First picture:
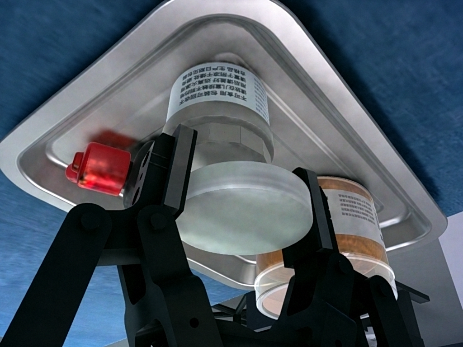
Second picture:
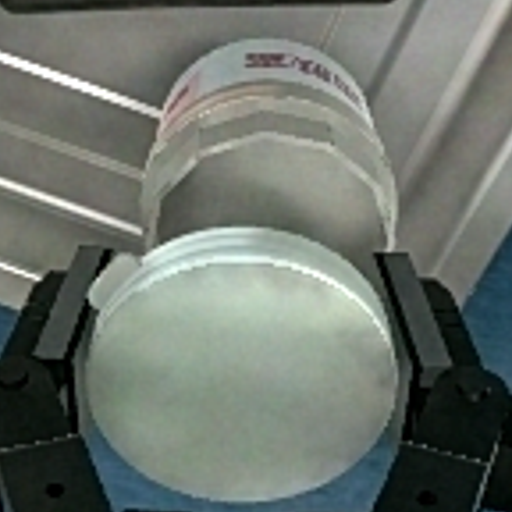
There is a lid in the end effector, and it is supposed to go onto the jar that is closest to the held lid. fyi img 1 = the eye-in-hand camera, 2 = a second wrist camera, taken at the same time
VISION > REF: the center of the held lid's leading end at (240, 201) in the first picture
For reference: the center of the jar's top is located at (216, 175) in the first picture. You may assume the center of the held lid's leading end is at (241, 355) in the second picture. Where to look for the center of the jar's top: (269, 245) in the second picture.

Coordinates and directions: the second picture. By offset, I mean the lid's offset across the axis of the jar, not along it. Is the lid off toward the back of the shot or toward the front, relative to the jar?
Toward the back
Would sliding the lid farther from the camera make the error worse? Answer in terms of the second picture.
Yes
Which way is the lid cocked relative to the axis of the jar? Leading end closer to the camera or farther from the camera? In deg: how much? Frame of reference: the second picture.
1° farther
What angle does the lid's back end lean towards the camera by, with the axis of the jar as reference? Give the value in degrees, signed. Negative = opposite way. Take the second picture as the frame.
1
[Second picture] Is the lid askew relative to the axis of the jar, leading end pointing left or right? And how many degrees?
0°
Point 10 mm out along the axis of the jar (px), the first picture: (215, 195)
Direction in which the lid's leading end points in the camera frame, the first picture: [0.01, -0.82, 0.58]
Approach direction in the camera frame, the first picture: [0.00, -0.81, 0.59]
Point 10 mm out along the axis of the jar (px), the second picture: (271, 275)
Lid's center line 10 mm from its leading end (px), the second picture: (241, 391)
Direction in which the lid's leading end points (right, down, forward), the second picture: [0.07, -0.50, 0.86]
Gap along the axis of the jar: 17.9 mm
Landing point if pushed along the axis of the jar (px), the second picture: (242, 297)
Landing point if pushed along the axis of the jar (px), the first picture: (240, 164)
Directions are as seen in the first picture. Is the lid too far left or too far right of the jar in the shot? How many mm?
Right, 9.7 mm
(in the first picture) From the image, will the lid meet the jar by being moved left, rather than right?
Yes
